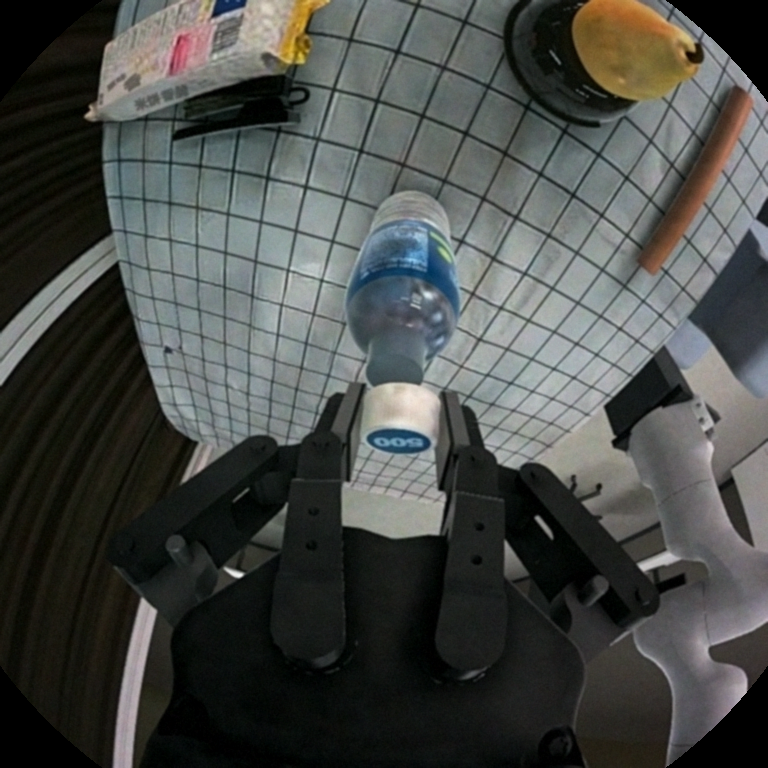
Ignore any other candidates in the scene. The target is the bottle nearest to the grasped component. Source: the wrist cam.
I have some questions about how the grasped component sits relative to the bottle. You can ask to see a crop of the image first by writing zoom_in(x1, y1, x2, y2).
zoom_in(320, 300, 480, 460)
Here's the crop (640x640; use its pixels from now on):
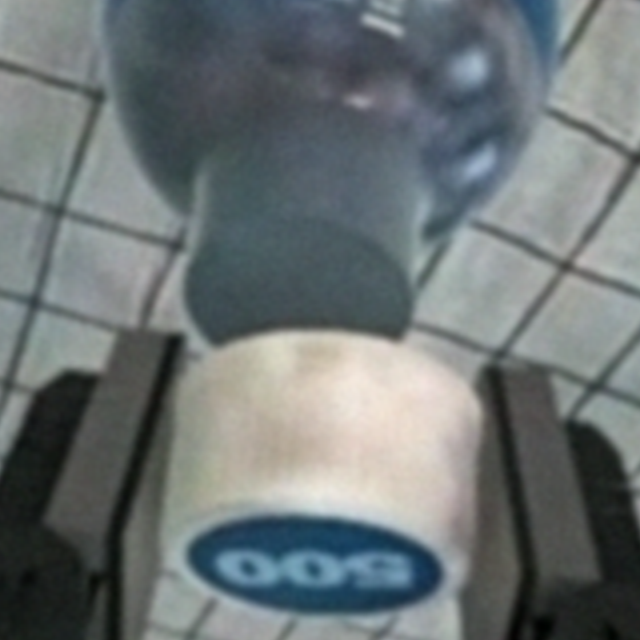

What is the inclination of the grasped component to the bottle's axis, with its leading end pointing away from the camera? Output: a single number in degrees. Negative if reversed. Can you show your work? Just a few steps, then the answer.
If it were straight, the grasped component would be seen about 51° from end-on
It's seen about 61° from end-on
Its tail end leans 61 - 51 = 10° away from the camera, so its leading end points towards the camera
Answer: -10

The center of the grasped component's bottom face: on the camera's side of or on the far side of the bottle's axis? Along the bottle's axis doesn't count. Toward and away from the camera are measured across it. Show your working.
Leading end at (328, 414), bottle at (298, 302)
Gap along the axis ≈ 13.3 mm
Pushed straight on, it lands at (336, 320)
Its miss has a component of 14.1 px away from the camera
Scale that way ≈ 6.41 px/mm
Offset = 14.1 / 6.41 = 2.2 mm
Answer: far side
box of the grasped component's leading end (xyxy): [175, 330, 482, 484]
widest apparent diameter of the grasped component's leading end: 308 px
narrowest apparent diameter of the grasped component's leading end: 152 px
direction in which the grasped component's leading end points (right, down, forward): [0.10, -0.84, 0.54]
